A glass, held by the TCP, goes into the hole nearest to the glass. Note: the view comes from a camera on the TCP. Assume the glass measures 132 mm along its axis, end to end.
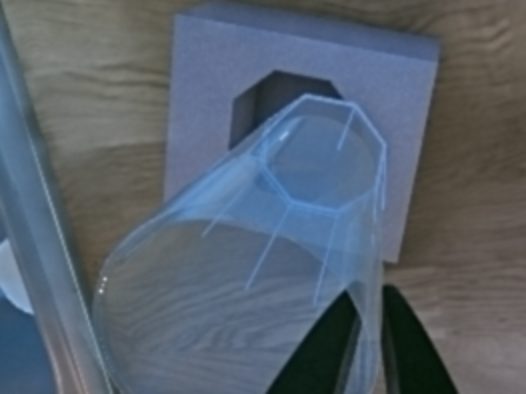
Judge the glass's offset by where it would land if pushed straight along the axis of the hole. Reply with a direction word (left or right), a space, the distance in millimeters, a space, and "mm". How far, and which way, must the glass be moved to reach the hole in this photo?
left 15 mm

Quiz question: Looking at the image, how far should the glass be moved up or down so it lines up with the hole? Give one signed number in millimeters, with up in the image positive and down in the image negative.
+6 mm
